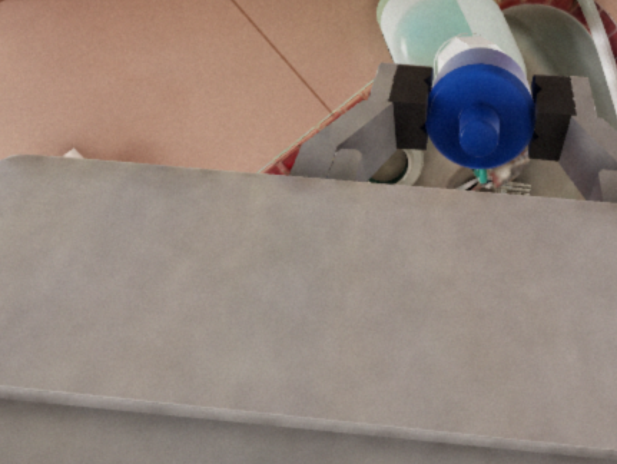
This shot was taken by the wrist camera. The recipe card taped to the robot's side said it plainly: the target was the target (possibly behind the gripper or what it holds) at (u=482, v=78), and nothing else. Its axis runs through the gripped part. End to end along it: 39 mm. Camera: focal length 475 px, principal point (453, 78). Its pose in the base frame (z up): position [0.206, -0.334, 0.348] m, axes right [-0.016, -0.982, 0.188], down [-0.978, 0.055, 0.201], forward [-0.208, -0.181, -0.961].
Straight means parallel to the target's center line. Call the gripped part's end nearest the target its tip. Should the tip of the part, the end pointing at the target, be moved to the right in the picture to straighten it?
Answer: No
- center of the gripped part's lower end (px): (481, 93)
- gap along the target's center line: 0.70 cm
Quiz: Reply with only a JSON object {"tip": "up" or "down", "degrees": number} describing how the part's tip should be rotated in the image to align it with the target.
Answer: {"tip": "down", "degrees": 3}
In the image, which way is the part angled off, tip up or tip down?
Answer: Tip up
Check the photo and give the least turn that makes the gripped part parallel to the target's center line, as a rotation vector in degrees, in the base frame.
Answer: [15, 2, 0]
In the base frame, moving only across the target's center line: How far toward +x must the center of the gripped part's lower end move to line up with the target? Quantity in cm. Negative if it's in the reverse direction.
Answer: 0.31
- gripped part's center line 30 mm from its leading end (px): (479, 127)
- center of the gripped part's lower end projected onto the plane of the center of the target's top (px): (475, 88)
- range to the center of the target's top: 15.2 cm
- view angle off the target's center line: 18°
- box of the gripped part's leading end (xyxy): [434, 47, 528, 137]
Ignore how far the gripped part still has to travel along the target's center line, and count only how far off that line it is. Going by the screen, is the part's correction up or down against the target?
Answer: The correction is up on the screen.
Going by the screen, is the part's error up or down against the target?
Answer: The error is down on the screen.
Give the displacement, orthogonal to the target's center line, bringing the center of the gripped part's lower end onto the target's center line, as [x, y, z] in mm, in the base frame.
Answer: [3.1, -2.1, 0.0]
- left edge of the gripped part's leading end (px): (433, 92)
